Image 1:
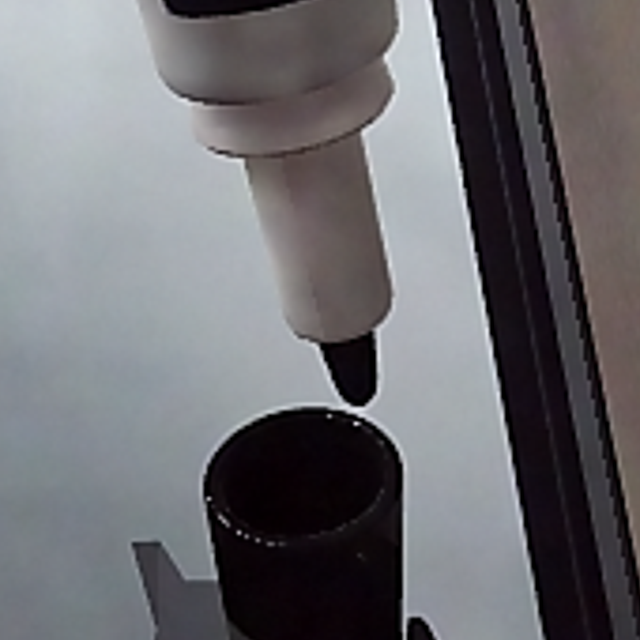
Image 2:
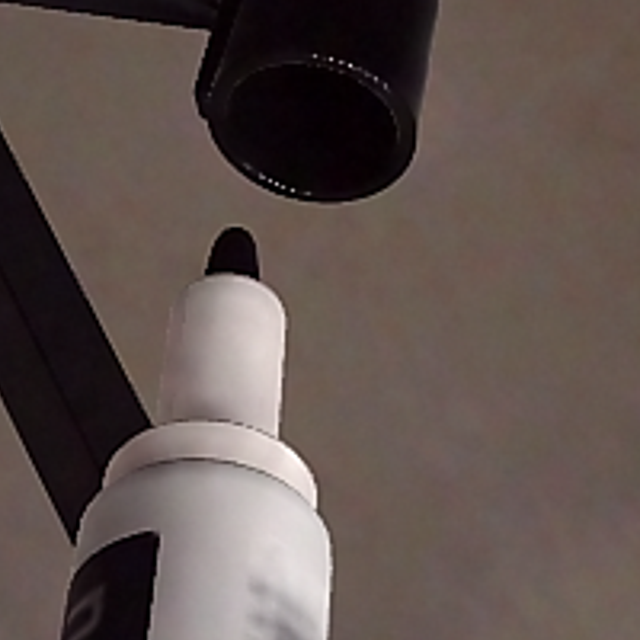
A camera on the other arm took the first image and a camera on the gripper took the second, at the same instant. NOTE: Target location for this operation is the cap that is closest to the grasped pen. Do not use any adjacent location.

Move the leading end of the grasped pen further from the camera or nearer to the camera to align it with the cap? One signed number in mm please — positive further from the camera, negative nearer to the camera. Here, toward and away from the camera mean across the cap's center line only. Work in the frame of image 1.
+2

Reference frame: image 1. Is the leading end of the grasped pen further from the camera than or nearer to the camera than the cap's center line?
nearer

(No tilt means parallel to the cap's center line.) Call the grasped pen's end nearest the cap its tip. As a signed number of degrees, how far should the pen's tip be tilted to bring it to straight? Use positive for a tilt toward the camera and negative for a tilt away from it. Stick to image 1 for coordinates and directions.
-4°

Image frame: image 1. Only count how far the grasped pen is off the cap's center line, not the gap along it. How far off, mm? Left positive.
-4 mm

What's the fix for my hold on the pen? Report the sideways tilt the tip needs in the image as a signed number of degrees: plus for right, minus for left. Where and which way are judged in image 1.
-8°

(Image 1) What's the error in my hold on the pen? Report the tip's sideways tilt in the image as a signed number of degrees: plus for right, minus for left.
8°

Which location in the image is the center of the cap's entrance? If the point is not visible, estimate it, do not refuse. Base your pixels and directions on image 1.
(303, 471)

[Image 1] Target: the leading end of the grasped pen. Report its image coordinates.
(361, 402)

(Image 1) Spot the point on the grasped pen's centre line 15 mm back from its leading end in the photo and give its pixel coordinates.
(318, 214)

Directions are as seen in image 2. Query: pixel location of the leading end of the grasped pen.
(236, 232)

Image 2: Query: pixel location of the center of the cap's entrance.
(309, 131)

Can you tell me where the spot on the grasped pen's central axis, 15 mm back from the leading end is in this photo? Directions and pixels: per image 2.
(219, 396)

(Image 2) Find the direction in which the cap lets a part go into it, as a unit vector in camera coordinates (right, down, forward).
[0.20, -0.76, 0.62]

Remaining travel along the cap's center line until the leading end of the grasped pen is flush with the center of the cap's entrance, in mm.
7 mm

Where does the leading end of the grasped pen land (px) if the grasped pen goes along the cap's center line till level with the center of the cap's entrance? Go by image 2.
(257, 154)

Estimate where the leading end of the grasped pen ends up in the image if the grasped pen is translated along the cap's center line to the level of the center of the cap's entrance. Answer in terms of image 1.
(365, 482)

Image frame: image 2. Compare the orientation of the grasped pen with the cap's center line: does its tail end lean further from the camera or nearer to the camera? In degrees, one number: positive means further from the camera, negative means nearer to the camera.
-7

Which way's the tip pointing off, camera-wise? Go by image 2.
Away from the camera.
